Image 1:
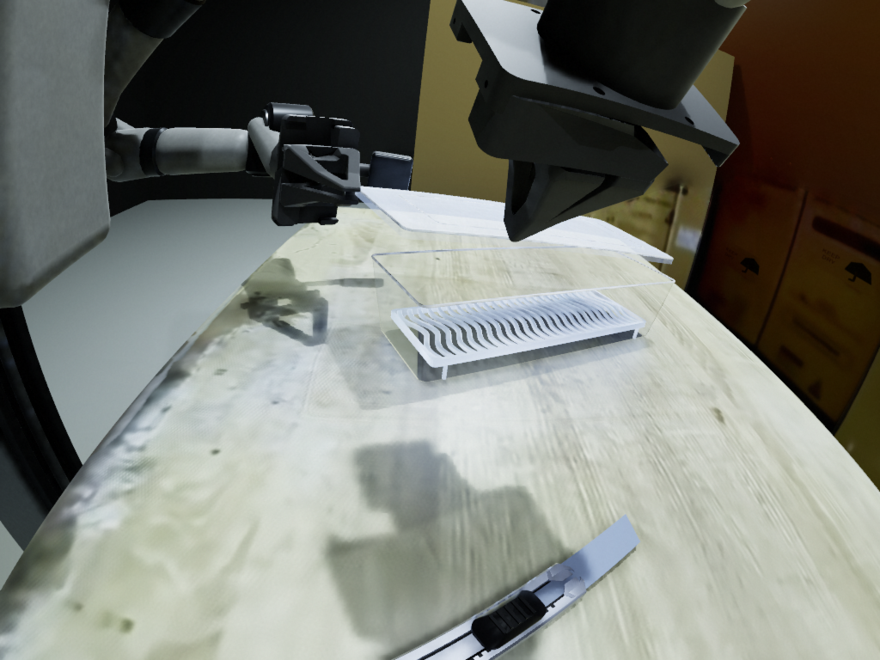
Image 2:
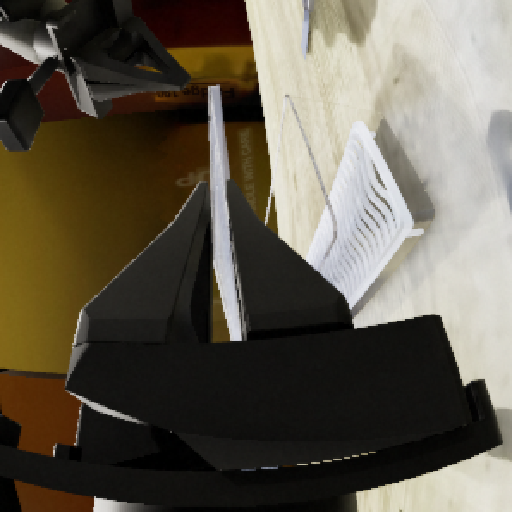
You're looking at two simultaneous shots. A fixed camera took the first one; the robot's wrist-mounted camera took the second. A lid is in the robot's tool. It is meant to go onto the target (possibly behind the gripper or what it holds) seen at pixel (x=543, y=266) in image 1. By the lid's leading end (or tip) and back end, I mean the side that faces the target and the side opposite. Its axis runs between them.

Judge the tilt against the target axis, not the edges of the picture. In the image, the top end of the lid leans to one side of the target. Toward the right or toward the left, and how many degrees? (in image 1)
Toward the right, 6°

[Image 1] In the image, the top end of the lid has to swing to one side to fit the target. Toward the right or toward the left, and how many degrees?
Toward the left, 6°

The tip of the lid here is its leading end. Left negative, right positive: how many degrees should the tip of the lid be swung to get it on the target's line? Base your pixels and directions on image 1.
6°

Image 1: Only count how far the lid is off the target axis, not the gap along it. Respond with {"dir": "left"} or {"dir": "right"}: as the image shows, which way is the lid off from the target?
{"dir": "left"}
